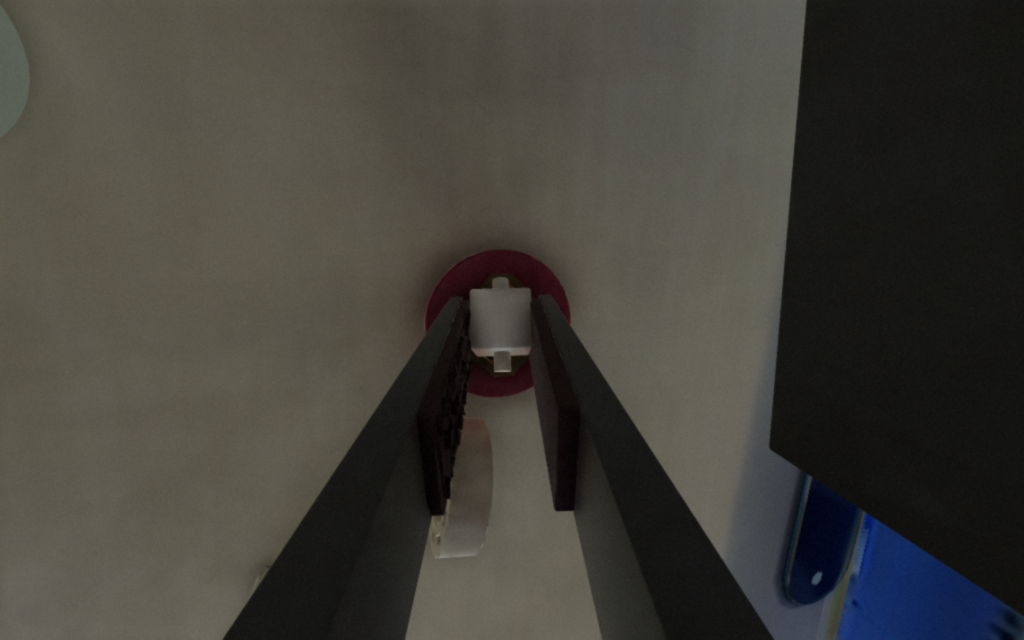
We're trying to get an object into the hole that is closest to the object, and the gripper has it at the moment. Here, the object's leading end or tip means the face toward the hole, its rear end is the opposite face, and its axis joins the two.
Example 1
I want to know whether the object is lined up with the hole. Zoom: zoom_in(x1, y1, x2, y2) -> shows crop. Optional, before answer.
zoom_in(400, 210, 550, 360)
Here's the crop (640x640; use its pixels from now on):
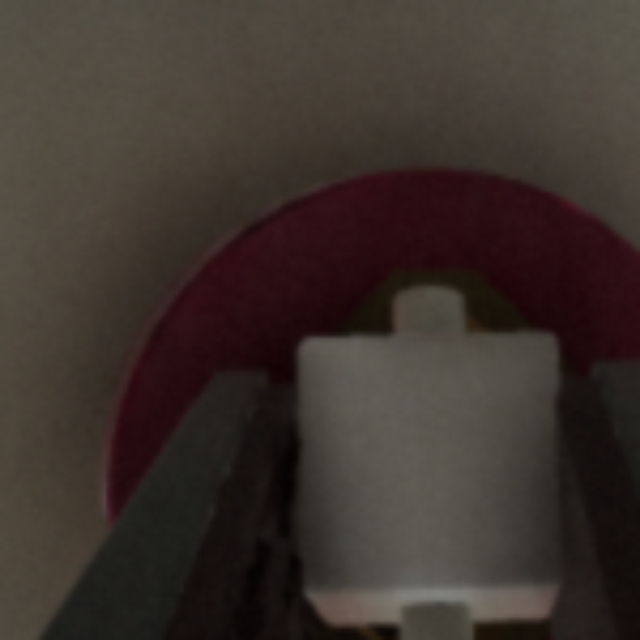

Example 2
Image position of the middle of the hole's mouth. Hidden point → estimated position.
(439, 496)

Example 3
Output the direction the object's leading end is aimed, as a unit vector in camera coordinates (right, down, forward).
[-0.01, 0.24, 0.97]

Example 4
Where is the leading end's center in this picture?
(435, 512)

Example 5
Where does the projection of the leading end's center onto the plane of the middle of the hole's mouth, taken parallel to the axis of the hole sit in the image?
(413, 496)

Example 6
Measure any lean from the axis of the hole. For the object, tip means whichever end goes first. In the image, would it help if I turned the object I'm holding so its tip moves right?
No

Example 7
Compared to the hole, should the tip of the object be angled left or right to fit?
Left.

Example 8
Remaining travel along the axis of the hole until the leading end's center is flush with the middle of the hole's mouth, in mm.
7 mm

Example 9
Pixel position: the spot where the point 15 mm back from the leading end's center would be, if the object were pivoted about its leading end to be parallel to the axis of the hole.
(493, 555)

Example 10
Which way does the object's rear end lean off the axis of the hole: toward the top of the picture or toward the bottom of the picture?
Up

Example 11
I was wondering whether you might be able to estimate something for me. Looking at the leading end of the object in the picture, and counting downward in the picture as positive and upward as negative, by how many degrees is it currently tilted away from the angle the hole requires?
+23.6°

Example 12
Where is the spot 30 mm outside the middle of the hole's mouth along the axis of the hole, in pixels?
(568, 584)

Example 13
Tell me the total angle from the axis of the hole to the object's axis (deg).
28.2 degrees
